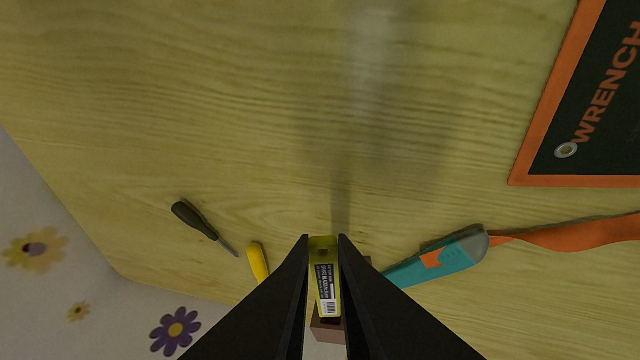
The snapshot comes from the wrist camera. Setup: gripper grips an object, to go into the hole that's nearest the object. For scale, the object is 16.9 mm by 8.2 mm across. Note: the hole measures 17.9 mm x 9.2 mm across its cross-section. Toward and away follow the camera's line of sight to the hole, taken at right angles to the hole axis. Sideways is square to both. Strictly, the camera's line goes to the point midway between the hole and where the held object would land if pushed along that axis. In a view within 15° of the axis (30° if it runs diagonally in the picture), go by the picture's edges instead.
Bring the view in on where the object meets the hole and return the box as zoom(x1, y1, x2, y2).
zoom(280, 260, 380, 360)
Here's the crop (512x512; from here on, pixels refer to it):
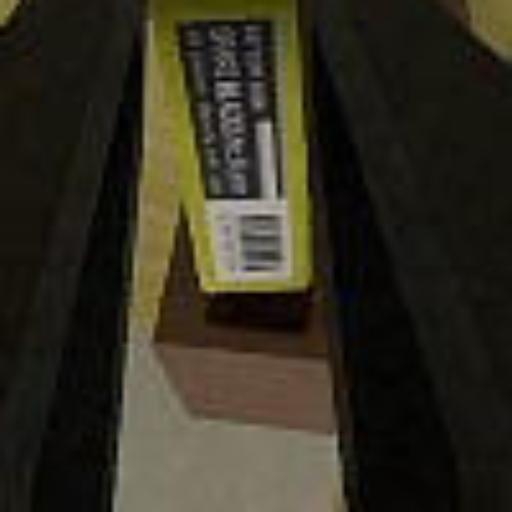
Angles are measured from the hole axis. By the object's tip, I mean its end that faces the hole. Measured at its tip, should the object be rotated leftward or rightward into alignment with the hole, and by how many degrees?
Rightward, 5°
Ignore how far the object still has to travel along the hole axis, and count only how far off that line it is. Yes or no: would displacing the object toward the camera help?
No
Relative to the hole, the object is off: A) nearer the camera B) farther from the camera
A
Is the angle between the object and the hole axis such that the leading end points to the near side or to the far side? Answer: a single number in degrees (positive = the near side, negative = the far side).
-14
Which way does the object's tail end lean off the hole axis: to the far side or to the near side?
near side
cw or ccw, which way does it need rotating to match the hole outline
cw
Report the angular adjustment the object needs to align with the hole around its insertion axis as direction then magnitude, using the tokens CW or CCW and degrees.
CW 11
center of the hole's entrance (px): (259,300)
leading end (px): (254,264)
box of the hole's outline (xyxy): [203, 268, 314, 335]
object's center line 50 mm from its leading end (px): (240,129)
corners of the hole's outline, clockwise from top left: (214,268), (314,276), (308,335), (203,325)
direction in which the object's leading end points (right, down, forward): [0.07, 0.74, 0.67]
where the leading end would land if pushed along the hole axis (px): (278,323)
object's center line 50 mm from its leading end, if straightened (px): (175,65)
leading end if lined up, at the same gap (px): (235,241)
